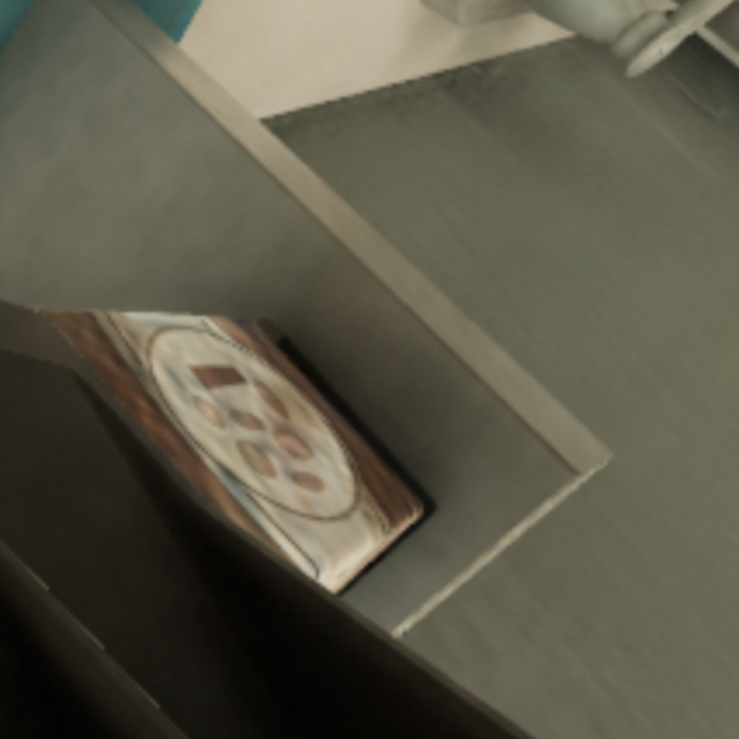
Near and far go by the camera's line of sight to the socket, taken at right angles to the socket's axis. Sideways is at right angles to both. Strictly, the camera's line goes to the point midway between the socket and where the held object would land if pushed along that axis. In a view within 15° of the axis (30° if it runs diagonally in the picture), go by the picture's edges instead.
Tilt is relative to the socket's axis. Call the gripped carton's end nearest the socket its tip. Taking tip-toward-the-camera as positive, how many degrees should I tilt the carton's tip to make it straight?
5 degrees

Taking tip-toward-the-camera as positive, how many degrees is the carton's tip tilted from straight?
-5 degrees

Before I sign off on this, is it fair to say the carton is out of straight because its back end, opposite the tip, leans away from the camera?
No
